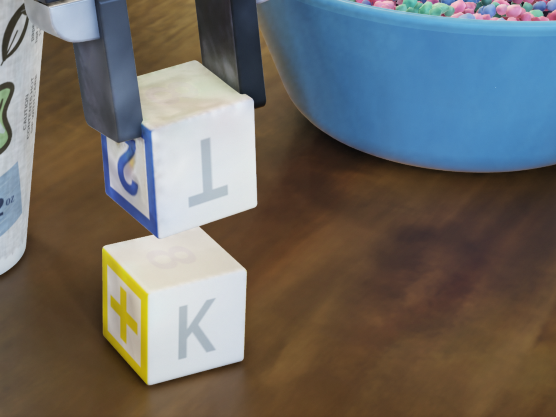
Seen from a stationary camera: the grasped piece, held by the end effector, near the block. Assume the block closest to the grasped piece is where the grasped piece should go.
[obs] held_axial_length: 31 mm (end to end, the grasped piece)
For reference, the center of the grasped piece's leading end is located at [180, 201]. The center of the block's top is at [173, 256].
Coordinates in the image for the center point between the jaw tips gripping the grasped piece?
[176, 118]
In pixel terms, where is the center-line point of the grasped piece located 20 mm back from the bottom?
[176, 132]
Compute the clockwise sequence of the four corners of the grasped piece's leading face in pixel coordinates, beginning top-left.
[103, 194], [201, 163], [259, 207], [158, 241]
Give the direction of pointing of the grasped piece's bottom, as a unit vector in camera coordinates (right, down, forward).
[0.02, 0.87, 0.49]
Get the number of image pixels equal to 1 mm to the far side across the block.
1.8
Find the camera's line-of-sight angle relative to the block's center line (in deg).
61
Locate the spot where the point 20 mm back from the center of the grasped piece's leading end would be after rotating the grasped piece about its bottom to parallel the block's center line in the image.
[181, 131]
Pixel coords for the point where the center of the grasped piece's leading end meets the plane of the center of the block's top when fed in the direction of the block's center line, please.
[180, 260]
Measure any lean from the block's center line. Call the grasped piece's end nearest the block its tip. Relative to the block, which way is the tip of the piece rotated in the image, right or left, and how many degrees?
Right, 4 degrees
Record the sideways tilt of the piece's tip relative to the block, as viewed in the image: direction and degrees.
Right, 4°
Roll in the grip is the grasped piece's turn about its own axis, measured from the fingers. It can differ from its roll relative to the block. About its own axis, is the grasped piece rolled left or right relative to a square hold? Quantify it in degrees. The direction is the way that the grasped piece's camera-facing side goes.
3° right
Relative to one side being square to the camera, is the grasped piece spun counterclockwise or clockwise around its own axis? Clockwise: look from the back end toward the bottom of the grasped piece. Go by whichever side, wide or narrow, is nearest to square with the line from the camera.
counterclockwise
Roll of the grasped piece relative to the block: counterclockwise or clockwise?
counterclockwise
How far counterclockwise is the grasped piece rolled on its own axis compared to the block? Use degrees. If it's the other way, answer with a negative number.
3
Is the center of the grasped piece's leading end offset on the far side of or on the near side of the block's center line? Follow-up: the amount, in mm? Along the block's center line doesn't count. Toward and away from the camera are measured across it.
2 mm to the near side
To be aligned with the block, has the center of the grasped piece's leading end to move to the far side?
yes
